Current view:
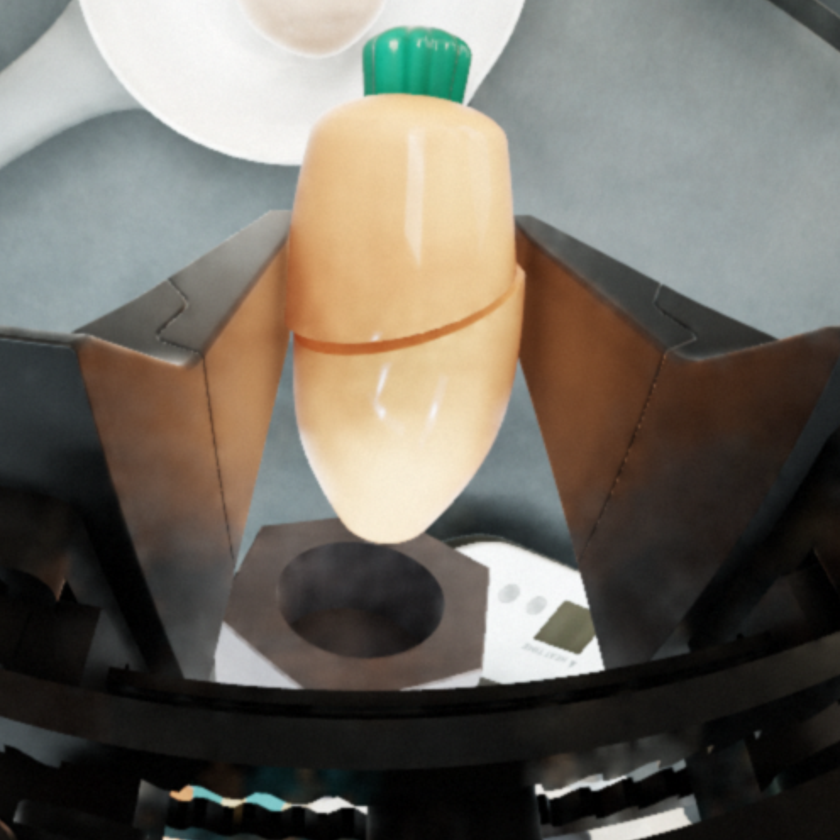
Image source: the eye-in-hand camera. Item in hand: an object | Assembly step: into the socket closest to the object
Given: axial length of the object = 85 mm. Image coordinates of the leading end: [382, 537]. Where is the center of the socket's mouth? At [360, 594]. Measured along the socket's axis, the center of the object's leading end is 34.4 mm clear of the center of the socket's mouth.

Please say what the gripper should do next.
Tilt the object's rear end 12° toward the camera, pivoting on its leading end. Shift the object 2 mm left and 17 mm away from the camera. Then slide it straight in.
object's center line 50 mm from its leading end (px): [410, 251]
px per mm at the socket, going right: 4.6
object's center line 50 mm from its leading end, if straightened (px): [420, 267]
